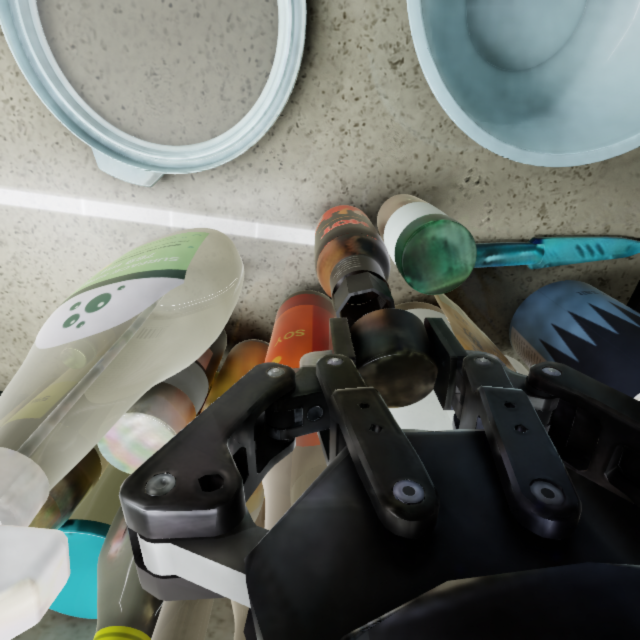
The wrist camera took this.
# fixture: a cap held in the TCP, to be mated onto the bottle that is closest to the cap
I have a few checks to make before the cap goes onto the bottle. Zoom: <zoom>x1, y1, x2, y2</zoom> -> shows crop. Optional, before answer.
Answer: <zoom>290, 260, 450, 420</zoom>
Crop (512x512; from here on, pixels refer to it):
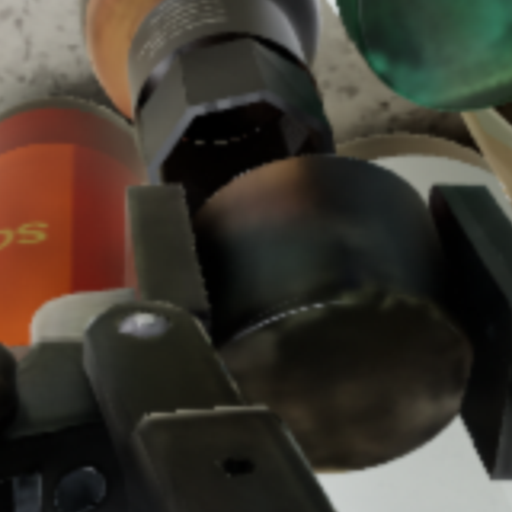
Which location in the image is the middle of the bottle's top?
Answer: (245, 181)
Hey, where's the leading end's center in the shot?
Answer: (306, 250)
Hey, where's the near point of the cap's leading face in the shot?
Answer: (278, 158)
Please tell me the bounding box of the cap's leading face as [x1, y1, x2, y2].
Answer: [181, 153, 434, 335]
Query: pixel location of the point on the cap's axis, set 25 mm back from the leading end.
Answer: (335, 396)
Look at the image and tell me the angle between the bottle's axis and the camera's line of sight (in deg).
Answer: 26°
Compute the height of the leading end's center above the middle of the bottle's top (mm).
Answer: 13 mm
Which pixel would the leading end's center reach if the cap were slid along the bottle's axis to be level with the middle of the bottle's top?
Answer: (292, 205)
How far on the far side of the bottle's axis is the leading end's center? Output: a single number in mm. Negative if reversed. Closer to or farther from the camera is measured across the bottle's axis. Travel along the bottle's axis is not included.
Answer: 6
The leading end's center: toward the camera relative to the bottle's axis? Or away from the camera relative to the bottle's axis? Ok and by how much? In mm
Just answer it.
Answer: away, 6 mm
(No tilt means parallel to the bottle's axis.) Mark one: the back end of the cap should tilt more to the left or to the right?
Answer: right
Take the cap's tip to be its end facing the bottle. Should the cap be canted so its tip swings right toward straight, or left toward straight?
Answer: Left
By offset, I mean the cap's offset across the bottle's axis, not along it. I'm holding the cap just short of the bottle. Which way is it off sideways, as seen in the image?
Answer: Right.
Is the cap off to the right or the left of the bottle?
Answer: It's off to the right.
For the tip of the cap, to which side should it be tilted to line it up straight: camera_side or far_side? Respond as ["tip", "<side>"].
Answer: ["tip", "far_side"]
